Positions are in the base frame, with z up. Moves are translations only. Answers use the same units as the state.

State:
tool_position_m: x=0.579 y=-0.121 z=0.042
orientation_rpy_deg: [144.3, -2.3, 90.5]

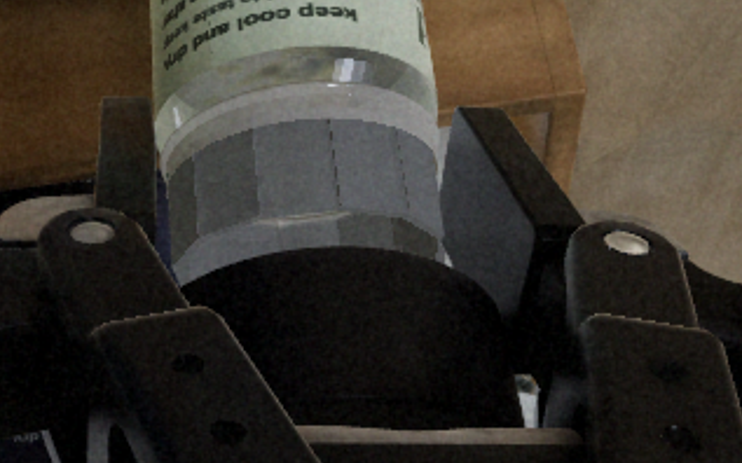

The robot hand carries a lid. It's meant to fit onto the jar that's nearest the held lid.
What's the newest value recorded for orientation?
[144.3, -2.3, 90.5]

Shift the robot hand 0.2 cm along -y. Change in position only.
x=0.000 y=-0.002 z=0.000

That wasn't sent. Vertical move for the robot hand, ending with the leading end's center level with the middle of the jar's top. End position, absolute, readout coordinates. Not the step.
x=0.579 y=-0.121 z=0.022
